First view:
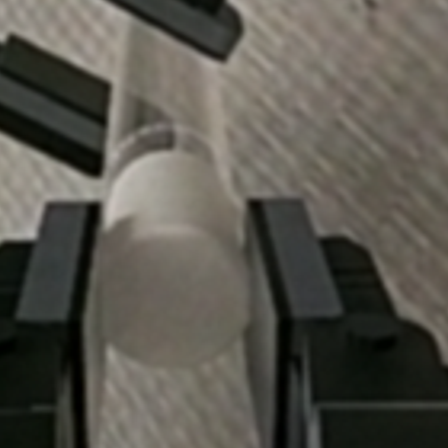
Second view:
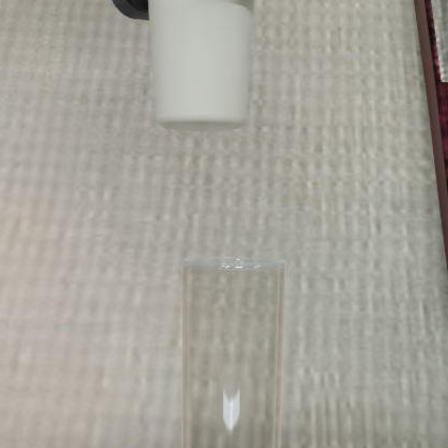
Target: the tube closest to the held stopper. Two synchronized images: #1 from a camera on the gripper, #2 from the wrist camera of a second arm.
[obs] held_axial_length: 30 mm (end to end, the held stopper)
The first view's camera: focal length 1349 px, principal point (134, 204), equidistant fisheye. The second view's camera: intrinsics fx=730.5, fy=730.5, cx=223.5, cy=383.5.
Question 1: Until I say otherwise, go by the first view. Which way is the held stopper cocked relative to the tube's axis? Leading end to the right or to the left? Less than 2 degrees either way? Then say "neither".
neither
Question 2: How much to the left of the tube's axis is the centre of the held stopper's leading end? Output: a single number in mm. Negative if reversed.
-0.3
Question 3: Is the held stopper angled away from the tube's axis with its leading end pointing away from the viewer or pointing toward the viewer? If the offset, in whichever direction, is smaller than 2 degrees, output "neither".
neither
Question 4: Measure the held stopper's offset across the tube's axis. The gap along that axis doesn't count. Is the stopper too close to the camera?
Yes.
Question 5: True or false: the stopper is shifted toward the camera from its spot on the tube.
True
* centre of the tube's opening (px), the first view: (167, 185)
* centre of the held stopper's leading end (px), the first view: (169, 203)
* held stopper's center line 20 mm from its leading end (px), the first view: (171, 266)
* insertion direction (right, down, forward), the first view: [0.02, -0.40, 0.92]
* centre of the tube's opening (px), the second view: (234, 259)
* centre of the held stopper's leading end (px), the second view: (201, 127)
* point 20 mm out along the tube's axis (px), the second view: (235, 151)
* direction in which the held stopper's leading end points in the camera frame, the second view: [-0.01, 0.97, 0.23]
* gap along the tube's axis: 23.8 mm
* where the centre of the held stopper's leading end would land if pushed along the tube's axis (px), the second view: (200, 260)
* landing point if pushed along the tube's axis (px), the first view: (168, 141)
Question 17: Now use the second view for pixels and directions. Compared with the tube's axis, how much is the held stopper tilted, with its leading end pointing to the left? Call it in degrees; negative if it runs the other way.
-0.5
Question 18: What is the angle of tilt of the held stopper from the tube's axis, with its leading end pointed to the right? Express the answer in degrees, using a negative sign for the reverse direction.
0.5
